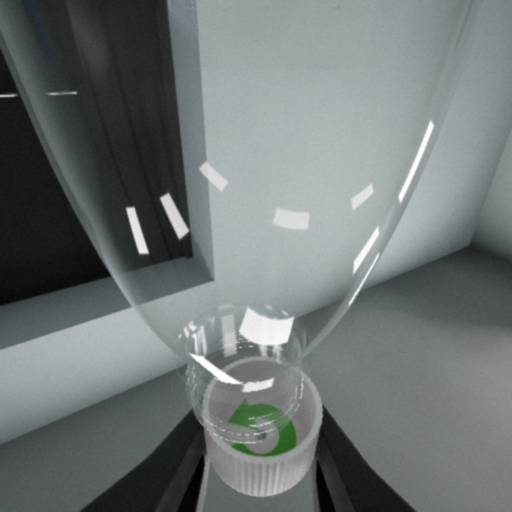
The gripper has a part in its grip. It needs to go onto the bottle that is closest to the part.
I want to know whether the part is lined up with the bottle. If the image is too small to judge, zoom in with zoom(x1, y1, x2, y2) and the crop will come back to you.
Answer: zoom(210, 292, 430, 512)
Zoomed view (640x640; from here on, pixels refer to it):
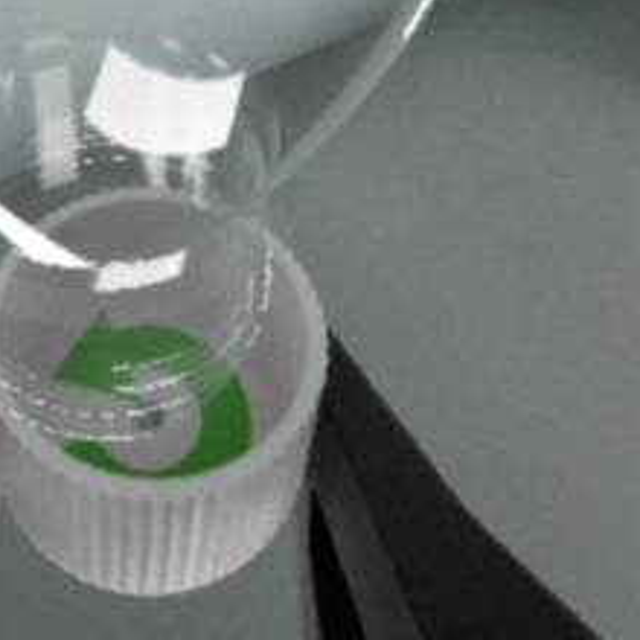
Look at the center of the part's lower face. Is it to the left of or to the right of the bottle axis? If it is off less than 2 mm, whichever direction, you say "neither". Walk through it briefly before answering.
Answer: Leading end at (152, 320), bottle at (102, 295)
Gap along the axis ≈ 2.0 mm
Pushed straight on, it lands at (152, 305)
Its miss has a component of 49.6 px to the right
Scale that way ≈ 11.12 px/mm
Offset = 49.6 / 11.12 = 4.5 mm
So: Right
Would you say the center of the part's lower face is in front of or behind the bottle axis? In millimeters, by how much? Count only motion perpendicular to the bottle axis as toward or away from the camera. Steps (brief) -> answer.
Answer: Leading end at (152, 320), bottle at (102, 295)
Gap along the axis ≈ 2.0 mm
Pushed straight on, it lands at (152, 305)
Its miss has a component of 10.4 px toward the viewer
Scale that way ≈ 9.52 px/mm
Offset = 10.4 / 9.52 = 1.1 mm
So: 1.1 mm in front
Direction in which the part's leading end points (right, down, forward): [0.02, -0.85, -0.52]
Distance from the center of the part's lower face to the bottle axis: 4.6 mm
